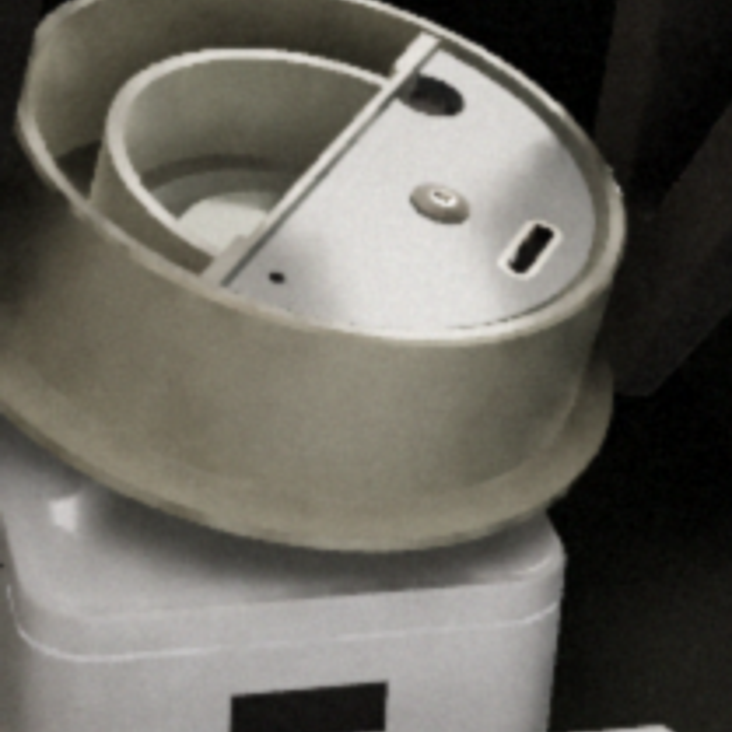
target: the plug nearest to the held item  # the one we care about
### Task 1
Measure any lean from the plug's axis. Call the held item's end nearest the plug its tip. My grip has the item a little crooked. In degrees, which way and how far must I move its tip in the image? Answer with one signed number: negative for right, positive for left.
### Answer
-10°
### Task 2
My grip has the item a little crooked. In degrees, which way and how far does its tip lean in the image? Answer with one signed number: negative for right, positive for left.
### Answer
10°
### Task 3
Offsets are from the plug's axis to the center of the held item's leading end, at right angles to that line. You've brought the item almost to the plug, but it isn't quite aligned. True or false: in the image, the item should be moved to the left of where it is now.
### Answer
True
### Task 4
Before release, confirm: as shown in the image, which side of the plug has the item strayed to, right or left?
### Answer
Right
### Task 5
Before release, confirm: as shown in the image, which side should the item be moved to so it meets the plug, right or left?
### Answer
Left
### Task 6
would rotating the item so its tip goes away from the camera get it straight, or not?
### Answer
no
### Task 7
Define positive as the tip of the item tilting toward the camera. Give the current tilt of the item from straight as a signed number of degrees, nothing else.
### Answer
-7
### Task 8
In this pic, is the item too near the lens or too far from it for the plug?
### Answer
Too near
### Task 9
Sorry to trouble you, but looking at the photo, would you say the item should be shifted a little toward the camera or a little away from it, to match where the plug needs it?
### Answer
away
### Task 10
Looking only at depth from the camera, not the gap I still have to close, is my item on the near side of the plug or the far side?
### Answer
It's on the near side.
